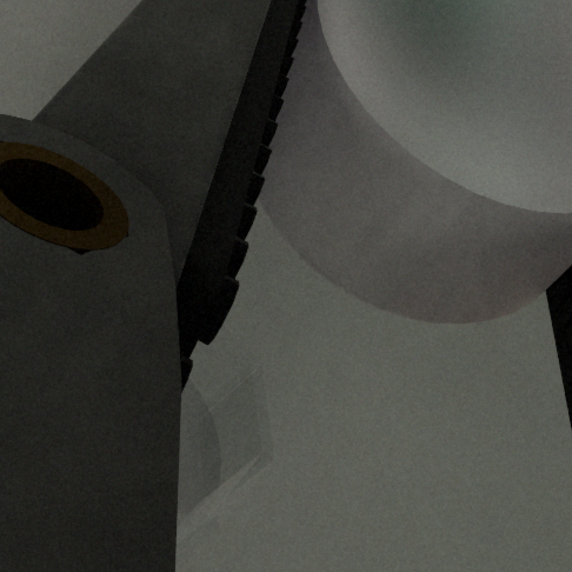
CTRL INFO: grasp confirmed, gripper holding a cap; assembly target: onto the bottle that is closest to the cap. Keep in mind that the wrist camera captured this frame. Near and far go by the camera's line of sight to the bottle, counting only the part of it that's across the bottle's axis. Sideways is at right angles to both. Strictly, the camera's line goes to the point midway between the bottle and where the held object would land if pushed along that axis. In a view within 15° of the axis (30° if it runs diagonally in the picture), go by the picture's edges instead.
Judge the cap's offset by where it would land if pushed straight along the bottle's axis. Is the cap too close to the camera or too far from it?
Too far
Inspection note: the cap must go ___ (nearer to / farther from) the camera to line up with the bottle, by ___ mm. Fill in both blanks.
Nearer to, 9 mm
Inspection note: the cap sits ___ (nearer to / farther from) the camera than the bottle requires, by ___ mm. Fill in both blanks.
Farther from, 9 mm
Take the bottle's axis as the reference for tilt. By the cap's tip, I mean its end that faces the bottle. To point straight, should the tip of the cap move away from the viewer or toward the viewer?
toward
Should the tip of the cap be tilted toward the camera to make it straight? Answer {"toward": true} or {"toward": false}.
{"toward": true}
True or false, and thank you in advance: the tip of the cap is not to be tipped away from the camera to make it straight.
True
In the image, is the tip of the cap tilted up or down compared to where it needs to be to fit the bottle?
down
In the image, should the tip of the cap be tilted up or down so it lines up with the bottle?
up
